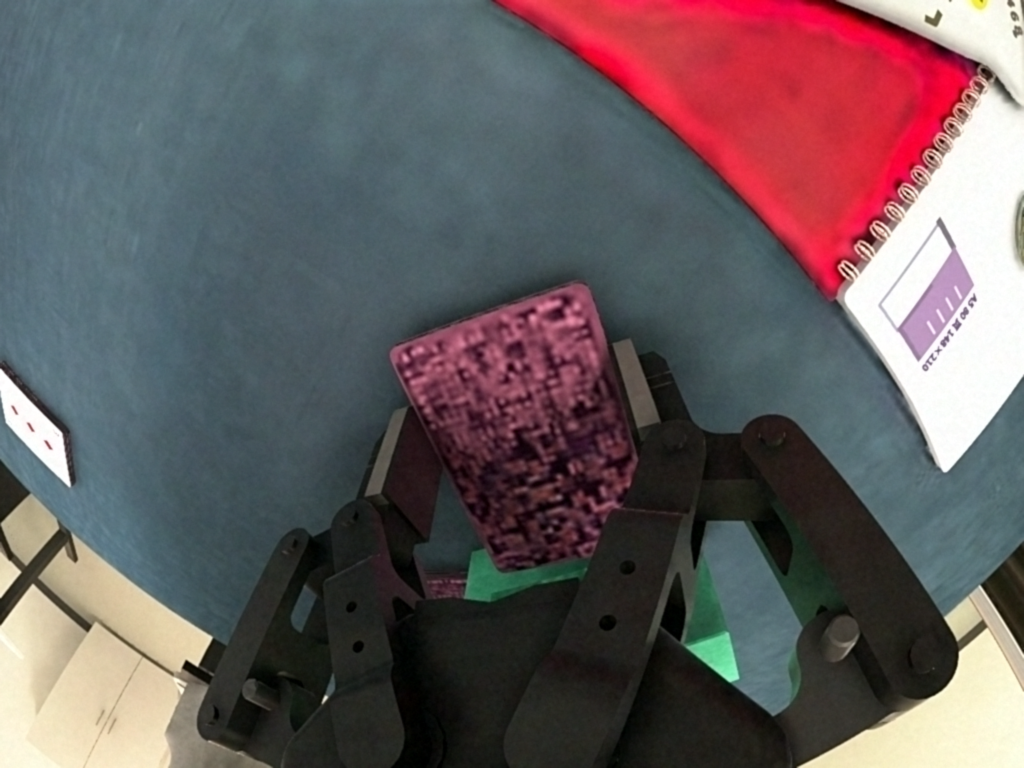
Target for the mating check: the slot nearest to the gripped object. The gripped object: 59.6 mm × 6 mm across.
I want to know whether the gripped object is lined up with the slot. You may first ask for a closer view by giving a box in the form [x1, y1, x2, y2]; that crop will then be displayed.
[270, 250, 780, 760]
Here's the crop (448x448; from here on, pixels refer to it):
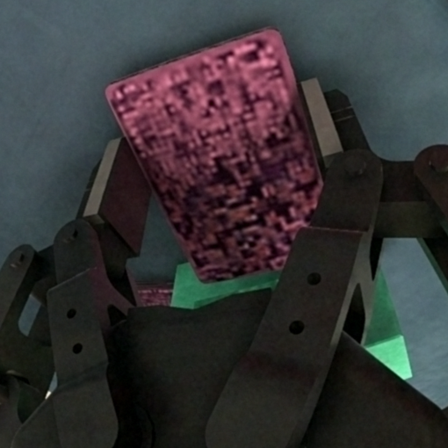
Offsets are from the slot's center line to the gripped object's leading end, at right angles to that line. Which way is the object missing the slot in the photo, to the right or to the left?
It's missing it to the right.
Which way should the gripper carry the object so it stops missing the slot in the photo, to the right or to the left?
It should carry it to the left.
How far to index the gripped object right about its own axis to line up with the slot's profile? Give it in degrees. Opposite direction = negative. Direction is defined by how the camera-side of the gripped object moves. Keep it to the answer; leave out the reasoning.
1
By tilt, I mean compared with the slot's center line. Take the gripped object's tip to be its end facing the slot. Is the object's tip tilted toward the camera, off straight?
Yes.
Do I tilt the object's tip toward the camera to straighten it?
No.
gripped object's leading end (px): [270, 267]
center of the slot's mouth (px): [258, 293]
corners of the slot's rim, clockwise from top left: [194, 301], [326, 263], [330, 280], [192, 317]
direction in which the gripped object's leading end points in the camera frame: [0.35, 0.88, 0.32]
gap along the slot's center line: 12.5 mm
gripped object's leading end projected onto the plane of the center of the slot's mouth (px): [280, 284]
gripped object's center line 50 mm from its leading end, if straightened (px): [216, 176]
